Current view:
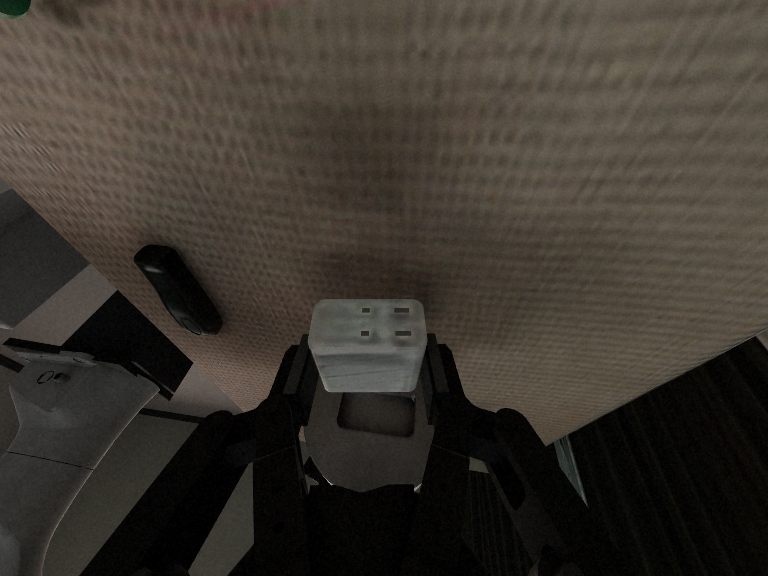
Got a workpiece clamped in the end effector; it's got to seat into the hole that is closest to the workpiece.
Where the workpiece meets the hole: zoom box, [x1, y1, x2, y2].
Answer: [310, 250, 520, 460]
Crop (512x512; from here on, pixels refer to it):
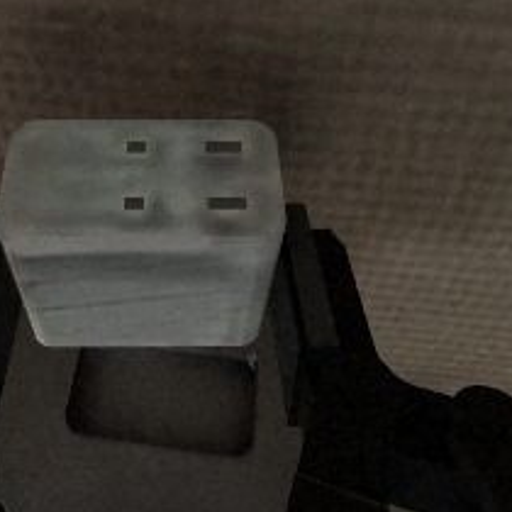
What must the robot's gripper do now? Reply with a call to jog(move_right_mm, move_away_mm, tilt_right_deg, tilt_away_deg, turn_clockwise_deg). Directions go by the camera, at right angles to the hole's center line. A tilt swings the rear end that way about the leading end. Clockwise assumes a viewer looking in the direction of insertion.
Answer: jog(3.8, 0.0, 0, 1, 8)
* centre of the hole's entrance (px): [164, 389]
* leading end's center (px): [147, 291]
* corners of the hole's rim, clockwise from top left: [85, 326], [259, 349], [252, 460], [61, 432]
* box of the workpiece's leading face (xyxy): [31, 239, 261, 349]
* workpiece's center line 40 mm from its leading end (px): [143, 202]
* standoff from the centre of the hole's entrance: 69.2 mm
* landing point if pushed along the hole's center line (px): [152, 389]
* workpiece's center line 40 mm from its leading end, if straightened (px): [143, 200]
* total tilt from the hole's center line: 1°
